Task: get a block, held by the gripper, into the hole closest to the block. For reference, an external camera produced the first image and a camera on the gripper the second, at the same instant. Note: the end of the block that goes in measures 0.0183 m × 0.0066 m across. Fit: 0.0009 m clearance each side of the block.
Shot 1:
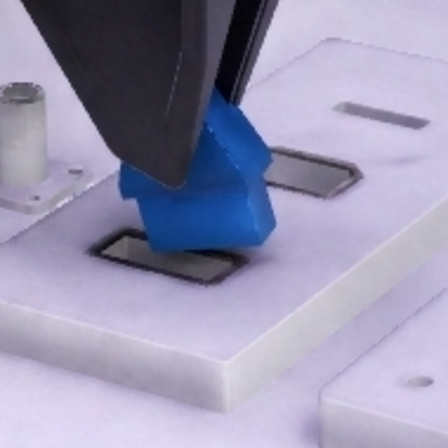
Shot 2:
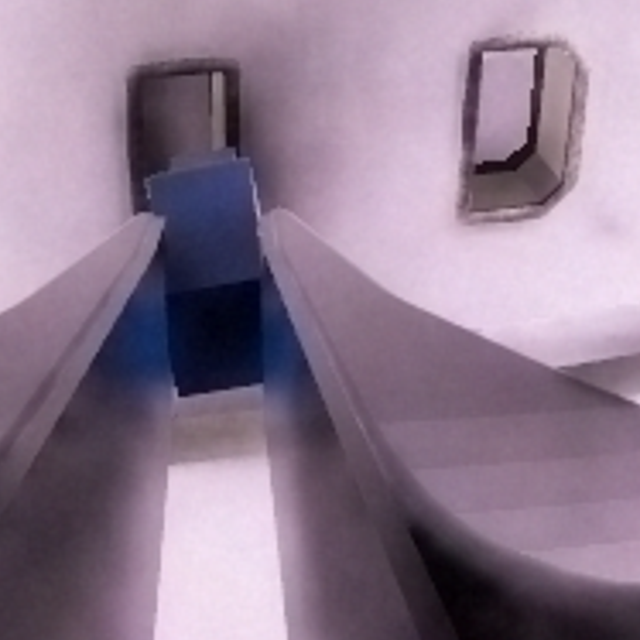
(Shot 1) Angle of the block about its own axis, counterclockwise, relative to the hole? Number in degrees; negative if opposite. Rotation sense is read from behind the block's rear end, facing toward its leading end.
9
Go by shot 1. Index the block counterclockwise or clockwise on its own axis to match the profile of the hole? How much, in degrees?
clockwise, 9 deg
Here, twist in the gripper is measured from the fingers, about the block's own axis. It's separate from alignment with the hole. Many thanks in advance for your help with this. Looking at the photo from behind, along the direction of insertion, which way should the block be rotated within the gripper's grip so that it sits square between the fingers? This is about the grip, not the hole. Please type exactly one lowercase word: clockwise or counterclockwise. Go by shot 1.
clockwise
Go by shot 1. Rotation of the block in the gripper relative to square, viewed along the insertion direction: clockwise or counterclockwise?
Counterclockwise
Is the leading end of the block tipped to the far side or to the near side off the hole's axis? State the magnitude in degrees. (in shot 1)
far side, 1 deg
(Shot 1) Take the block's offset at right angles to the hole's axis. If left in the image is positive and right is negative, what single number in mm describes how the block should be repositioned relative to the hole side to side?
+7 mm
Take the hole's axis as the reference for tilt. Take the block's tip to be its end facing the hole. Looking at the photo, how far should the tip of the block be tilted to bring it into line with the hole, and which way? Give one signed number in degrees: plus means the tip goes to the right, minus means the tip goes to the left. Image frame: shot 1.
-14°
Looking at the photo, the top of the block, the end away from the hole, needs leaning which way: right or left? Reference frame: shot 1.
right
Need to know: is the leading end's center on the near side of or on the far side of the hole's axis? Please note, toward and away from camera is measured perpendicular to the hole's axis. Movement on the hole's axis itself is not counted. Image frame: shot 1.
near side
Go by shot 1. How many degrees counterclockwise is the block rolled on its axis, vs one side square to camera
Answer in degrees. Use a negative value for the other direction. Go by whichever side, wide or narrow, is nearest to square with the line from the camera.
-30
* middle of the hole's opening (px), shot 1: x=166, y=256
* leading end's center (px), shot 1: x=214, y=238
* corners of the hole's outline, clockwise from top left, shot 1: x=94, y=252, x=124, y=231, x=238, y=259, x=209, y=281
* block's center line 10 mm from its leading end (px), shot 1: x=196, y=179
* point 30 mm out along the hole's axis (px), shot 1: x=162, y=69
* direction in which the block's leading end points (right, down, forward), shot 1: [0.26, 0.86, 0.44]
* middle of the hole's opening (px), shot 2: x=185, y=164
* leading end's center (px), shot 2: x=218, y=235
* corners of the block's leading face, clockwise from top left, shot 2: x=169, y=157, x=233, y=146, x=265, y=309, x=203, y=320
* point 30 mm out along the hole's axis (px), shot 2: x=234, y=332
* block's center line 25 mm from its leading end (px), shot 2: x=220, y=334
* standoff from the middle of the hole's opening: 3 mm
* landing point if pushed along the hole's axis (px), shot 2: x=213, y=219
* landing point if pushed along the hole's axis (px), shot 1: x=214, y=259
